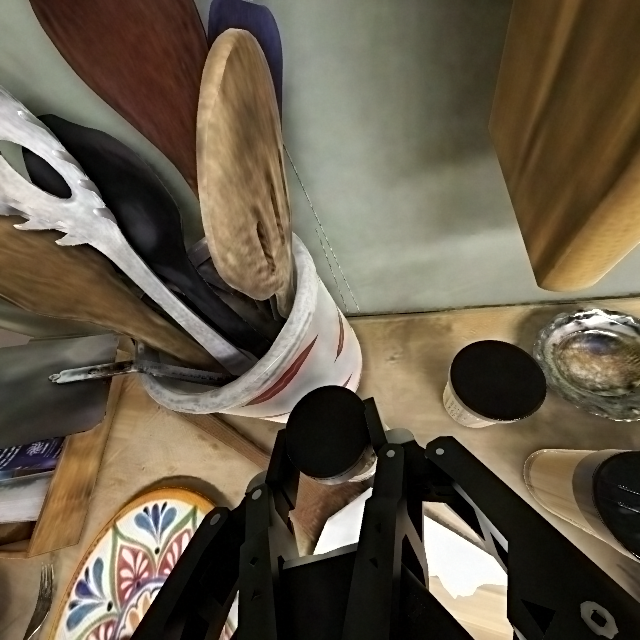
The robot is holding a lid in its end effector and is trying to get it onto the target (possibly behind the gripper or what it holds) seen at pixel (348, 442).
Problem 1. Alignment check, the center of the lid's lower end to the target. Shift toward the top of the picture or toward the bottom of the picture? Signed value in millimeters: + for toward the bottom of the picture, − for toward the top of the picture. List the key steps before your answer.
Leading end at (332, 434), target at (348, 442)
Gap along the axis ≈ 35.0 mm
Pushed straight on, it lands at (347, 435)
Its miss has a component of 6.7 px toward the top of the picture
Scale that way ≈ 1.57 px/mm
Offset = 6.7 / 1.57 = 4.3 mm
=> 4.3
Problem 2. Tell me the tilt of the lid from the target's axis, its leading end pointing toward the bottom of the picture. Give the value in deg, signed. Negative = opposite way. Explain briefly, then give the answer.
Leading end at (332, 434)
10 mm back along its center line: (326, 427)
If it were straight, that would be at (327, 433)
The difference has a component of 5.8 px toward the top of the picture
At about 1.94 px/mm, that's 5.8 / 1.94 = 3.0 mm
Its rear end leans asin(3.0 / 10) = 17° that way, so its leading end points toward the bottom of the picture
=> 17
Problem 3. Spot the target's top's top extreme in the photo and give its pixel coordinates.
(346, 407)
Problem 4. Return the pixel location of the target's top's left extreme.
(317, 442)
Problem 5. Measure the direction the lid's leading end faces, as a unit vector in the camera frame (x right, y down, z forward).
[0.37, 0.66, 0.66]
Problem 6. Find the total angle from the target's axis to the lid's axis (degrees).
18
